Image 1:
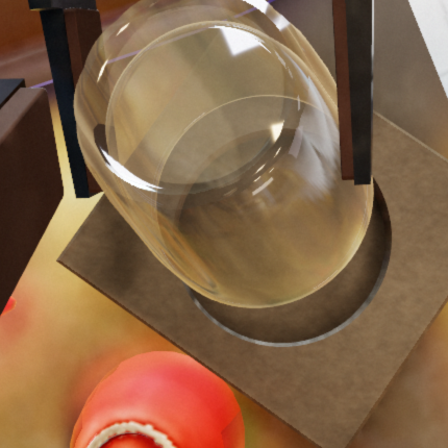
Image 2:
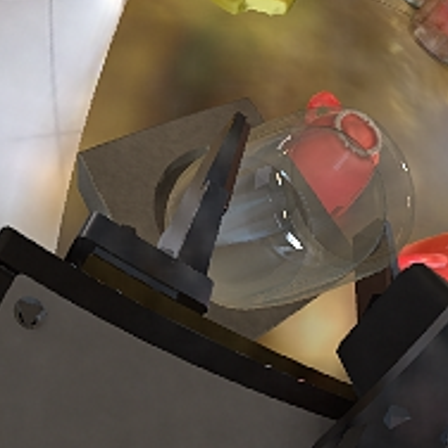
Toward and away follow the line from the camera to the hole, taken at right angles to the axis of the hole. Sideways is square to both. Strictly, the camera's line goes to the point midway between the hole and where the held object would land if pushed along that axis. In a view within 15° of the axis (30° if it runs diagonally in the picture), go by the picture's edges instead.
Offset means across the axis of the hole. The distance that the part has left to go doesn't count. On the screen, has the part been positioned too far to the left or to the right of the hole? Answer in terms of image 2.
It has been positioned too far to the right.

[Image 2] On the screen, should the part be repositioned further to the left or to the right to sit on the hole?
It should be repositioned further to the left.

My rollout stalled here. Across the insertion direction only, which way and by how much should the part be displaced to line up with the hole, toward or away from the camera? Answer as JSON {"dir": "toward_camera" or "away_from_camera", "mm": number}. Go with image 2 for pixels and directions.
{"dir": "away_from_camera", "mm": 10.6}

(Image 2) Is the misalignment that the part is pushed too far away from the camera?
No

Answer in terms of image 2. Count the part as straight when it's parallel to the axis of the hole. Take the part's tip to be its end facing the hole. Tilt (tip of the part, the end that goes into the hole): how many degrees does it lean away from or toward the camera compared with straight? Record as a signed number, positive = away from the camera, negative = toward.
8°

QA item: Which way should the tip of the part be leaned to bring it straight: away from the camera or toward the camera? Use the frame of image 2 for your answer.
The tip should be leaned 8° toward the camera.

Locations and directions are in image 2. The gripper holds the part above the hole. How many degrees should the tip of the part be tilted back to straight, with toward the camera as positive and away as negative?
+8°

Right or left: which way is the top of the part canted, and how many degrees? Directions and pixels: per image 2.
Right, 13 degrees

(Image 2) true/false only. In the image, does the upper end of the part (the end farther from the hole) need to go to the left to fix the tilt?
true
